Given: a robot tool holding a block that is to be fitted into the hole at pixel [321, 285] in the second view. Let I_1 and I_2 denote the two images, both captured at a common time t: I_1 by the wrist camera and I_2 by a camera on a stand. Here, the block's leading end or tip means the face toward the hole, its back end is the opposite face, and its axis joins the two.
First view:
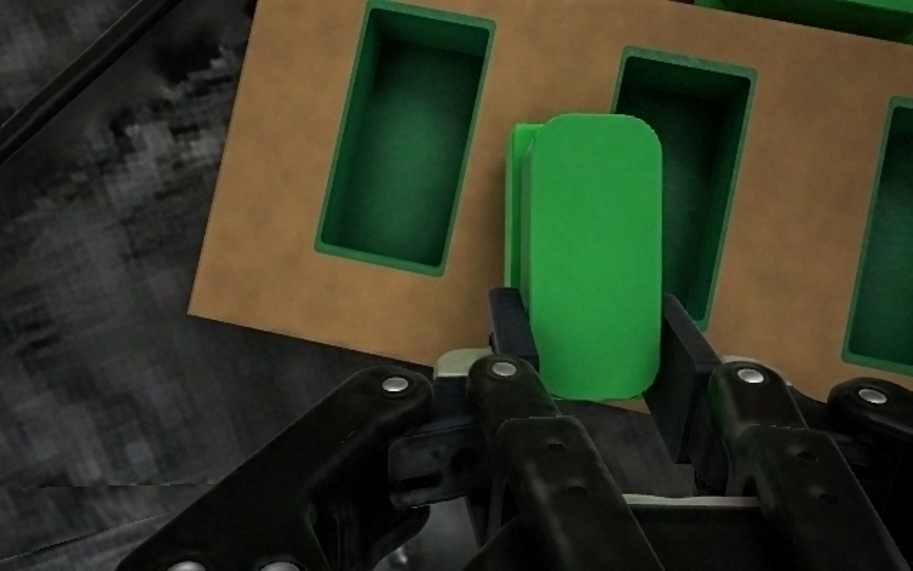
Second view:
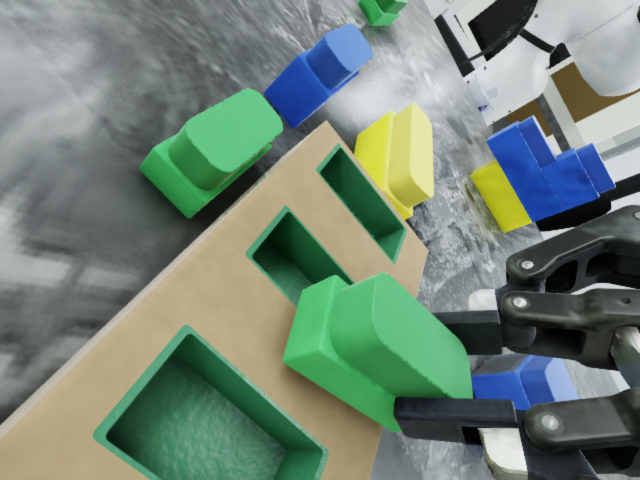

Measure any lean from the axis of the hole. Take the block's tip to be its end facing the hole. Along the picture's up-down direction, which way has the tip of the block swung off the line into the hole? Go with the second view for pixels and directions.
Downward
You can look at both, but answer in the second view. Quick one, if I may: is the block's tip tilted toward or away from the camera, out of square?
Toward
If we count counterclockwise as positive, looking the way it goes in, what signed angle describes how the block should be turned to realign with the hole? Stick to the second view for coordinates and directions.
-11°
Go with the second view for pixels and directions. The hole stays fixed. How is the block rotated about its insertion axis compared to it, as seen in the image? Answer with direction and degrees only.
counterclockwise 11 degrees
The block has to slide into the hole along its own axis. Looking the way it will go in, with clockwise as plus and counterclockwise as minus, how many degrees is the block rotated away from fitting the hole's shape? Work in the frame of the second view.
-11°
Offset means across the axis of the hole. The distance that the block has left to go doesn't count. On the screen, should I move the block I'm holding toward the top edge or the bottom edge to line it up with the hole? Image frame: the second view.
top
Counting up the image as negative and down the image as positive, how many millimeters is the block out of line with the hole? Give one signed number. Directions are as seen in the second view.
+33 mm
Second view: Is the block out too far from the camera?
No
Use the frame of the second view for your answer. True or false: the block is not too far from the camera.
True
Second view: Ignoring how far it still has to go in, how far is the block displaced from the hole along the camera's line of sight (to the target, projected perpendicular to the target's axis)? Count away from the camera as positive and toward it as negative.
-1 mm
